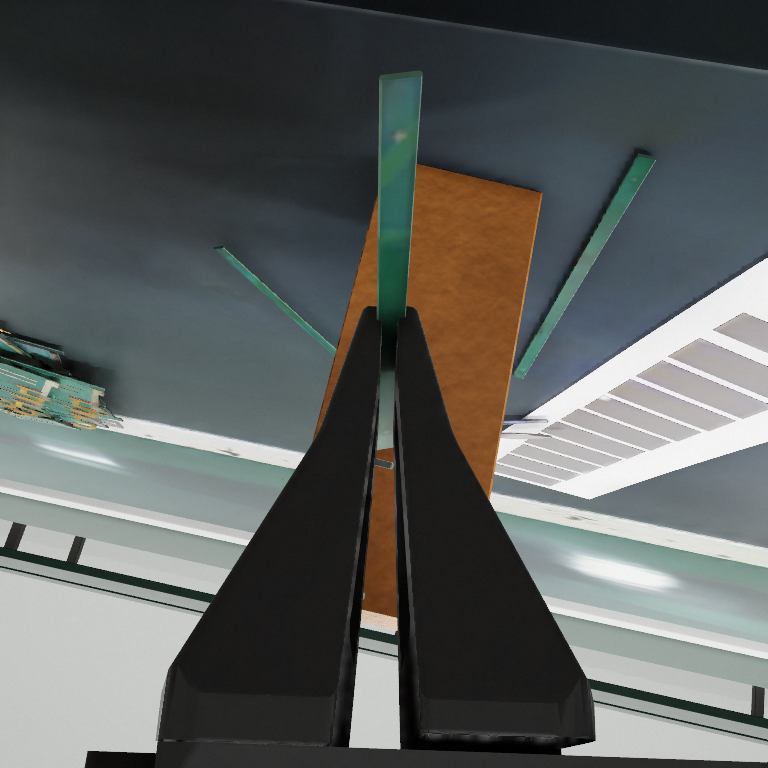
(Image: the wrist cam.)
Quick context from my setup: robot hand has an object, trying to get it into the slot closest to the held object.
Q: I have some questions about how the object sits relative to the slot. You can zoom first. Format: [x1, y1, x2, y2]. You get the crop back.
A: [340, 400, 440, 500]
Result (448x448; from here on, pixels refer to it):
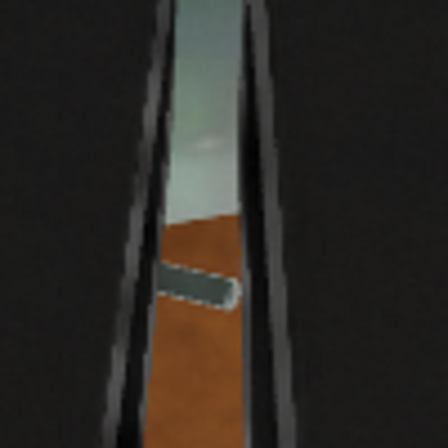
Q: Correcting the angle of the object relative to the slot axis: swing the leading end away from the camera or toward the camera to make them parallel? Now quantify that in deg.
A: away, 7°
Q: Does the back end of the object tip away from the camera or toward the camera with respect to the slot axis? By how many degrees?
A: away, 7°
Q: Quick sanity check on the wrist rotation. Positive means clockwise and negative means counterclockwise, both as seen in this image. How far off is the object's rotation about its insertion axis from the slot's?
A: -23°
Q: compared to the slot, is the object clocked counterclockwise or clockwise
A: counterclockwise
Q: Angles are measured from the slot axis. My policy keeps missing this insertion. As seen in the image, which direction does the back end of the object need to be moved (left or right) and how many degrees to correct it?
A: Right, 6 degrees
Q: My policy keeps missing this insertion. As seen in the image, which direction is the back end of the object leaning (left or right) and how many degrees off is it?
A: Left, 6 degrees
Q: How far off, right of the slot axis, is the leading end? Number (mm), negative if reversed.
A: -0.1
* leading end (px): (205, 209)
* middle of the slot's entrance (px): (184, 283)
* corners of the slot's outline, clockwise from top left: (138, 258), (236, 281), (230, 308), (132, 285)
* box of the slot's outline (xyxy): [132, 258, 236, 308]
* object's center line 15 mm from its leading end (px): (210, 88)
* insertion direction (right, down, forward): [-0.08, 0.34, 0.94]
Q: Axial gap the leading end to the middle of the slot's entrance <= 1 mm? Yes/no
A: no
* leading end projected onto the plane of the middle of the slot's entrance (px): (182, 284)
